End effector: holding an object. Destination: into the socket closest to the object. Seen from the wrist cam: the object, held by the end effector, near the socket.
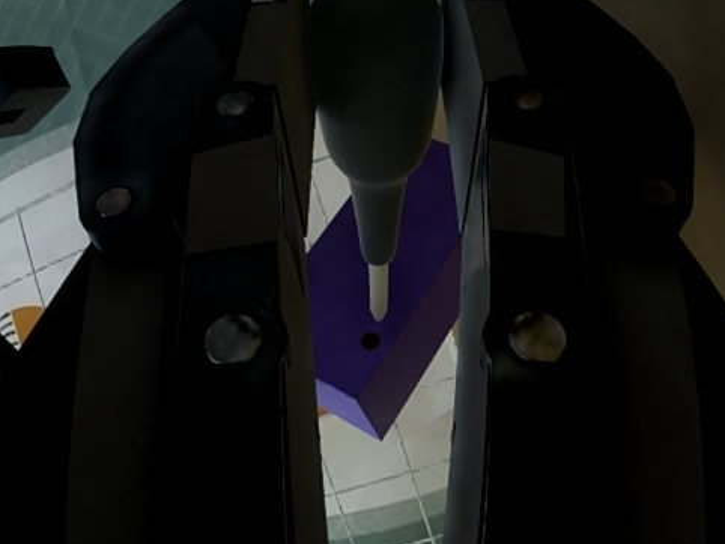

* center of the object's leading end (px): (378, 317)
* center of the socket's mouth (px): (370, 341)
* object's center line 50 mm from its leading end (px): (378, 215)
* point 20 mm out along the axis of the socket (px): (356, 308)
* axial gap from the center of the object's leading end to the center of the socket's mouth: 1.7 mm
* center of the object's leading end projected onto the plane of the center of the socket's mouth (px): (379, 320)

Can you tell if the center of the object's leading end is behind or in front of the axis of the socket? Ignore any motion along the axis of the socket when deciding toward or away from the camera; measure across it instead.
behind

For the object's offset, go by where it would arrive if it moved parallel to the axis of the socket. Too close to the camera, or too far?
Too far.

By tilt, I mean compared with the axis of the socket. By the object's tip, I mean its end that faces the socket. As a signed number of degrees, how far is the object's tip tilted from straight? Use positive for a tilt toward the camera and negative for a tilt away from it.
-5°

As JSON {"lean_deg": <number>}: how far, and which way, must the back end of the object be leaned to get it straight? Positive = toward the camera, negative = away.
{"lean_deg": -5}

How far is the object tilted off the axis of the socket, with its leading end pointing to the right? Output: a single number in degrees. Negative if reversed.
-9

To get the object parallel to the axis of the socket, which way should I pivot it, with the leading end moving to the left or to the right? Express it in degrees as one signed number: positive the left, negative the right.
-9
